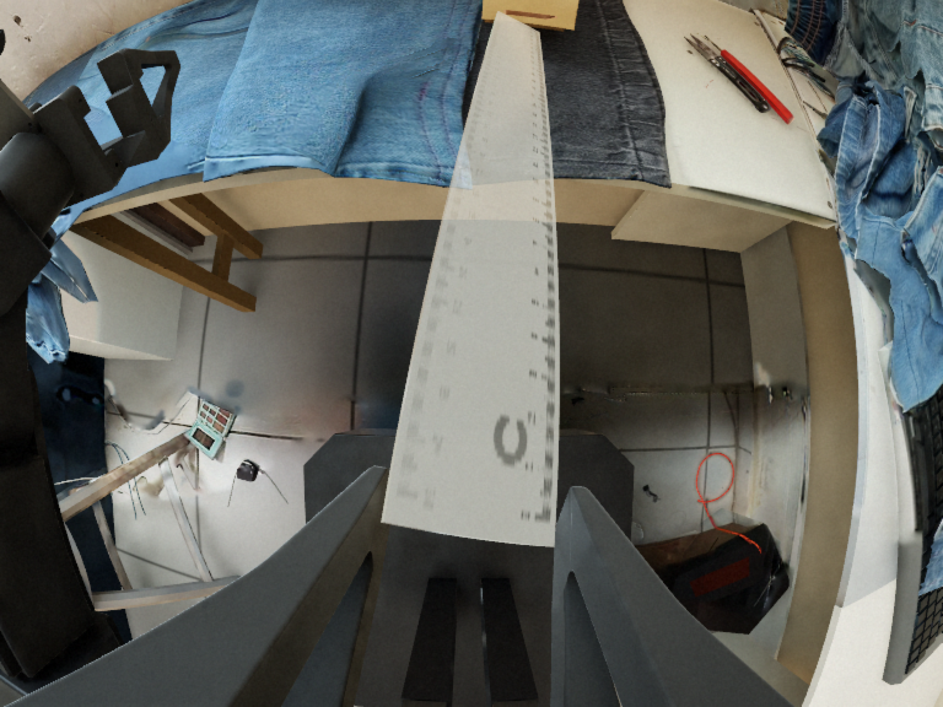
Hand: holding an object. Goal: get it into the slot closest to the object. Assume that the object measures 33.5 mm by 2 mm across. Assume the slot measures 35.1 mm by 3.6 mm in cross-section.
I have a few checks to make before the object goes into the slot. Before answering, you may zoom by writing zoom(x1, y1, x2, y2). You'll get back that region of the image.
zoom(450, 0, 580, 130)
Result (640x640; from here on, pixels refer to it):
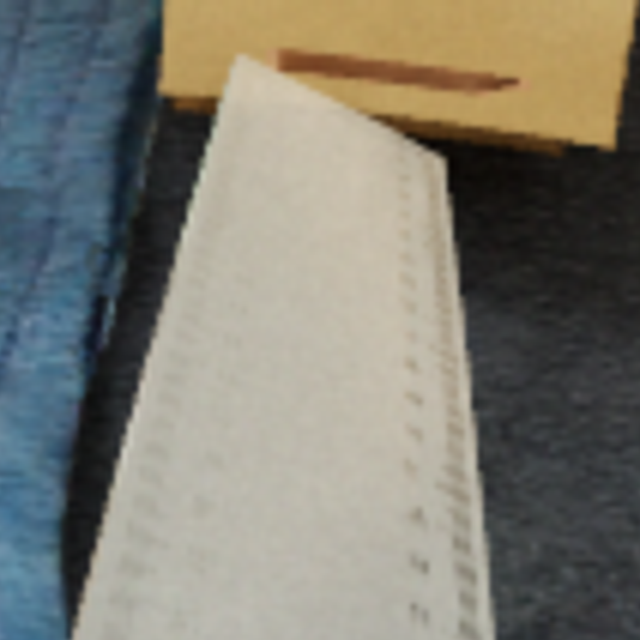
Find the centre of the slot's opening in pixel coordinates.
[399, 73]
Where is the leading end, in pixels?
[338, 109]
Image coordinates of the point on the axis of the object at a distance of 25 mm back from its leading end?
[336, 148]
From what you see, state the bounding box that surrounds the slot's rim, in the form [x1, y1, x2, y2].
[278, 49, 519, 93]
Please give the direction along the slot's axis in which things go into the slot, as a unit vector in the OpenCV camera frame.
[0.07, -0.81, 0.59]
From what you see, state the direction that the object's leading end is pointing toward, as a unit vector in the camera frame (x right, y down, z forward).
[0.10, -0.86, 0.51]
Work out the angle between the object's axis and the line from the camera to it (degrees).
13 degrees
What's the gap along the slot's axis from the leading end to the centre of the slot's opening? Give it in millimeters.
Unclear from nearly end-on: roughly 0 to 16 mm. A side view would settle it.
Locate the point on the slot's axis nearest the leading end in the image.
[401, 78]
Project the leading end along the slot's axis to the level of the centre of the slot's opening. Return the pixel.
[337, 104]
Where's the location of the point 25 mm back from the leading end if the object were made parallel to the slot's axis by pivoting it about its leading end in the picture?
[343, 133]
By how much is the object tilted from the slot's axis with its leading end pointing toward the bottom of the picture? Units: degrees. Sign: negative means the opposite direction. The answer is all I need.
-5
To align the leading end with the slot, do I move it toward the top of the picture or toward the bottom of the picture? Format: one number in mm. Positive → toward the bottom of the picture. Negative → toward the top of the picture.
-6
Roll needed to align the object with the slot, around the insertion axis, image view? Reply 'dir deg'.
ccw 23
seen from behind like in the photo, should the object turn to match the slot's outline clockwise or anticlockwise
anticlockwise
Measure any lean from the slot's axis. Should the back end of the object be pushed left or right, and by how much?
Right, 2°
